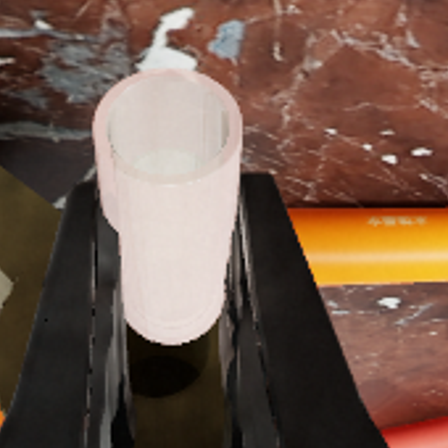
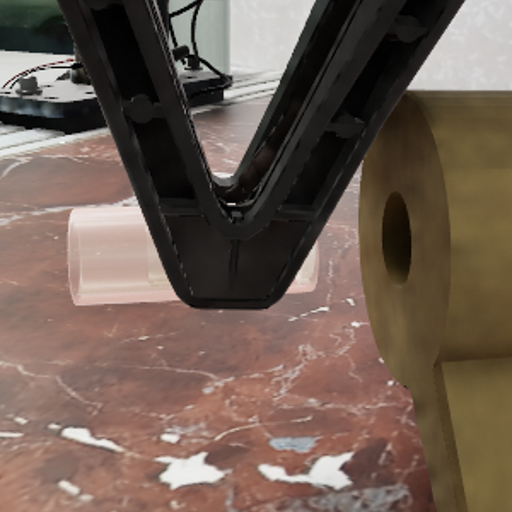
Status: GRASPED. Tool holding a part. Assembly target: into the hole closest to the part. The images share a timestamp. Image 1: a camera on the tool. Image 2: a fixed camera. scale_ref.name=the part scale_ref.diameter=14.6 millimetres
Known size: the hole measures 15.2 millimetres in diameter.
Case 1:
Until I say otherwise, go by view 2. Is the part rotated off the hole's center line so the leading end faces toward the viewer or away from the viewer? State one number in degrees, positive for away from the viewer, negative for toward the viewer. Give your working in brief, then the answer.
If it were straight, the part would be seen about 79° from end-on
It's seen about 80° from end-on
Its tail end leans 80 - 79 = 1° away from the viewer, so its leading end points toward the viewer
Final answer: -1
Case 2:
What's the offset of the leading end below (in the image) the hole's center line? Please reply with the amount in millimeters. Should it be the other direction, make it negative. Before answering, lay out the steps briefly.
Leading end at [310, 247], hole at [395, 239]
Gap along the axis ≈ 13.3 mm
Pushed straight in, it lands at [390, 243]
Its miss has a component of 4.2 px toward the bottom of the picture
Scale that way ≈ 6.23 px/mm
Offset = 4.2 / 6.23 = 0.7 mm
Final answer: 0.7
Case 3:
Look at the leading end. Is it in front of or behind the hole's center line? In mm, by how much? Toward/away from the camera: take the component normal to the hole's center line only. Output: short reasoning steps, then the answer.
View 2: leading end at [310, 247], hole at [395, 239]
View 1: leading end at [171, 293], hole at [155, 346]
Let g be the gap along the axis, d the offset away from view 2's camera, and s the offset downward in view 2
s ≈ 0.7 mm
In view 2 it looks 13.5 mm out along the axis: 0.95 g + 0.3 d = 13.5
In view 1 it looks 2.6 mm across the axis (right is positive): 0.96 d - 0.28 s = 2.6
Solving: g = 13.3 mm, d = 2.9 mm
Final answer: 2.9 mm behind
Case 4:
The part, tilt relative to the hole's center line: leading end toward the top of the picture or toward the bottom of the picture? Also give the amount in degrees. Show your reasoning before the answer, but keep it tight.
Leading end at [310, 247]
30 mm back along its center line: [114, 255]
If it were straight, that would be at [114, 255]
The difference has a component of 0.2 px toward the bottom of the picture
At about 6.66 px/mm, that's 0.2 / 6.66 = 0.0 mm
Its tail end leans asin(0.0 / 30) = 0° that way
Final answer: 0 deg
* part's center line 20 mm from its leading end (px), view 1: [169, 210]
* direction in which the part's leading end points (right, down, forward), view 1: [0.01, 0.59, 0.81]
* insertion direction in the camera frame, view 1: [0.02, 0.59, 0.81]
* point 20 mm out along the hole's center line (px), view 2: [270, 244]
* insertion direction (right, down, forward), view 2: [0.98, -0.03, 0.21]
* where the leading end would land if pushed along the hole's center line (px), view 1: [173, 335]
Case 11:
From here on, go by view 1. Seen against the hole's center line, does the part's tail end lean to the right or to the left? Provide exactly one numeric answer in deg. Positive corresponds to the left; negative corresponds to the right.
-1
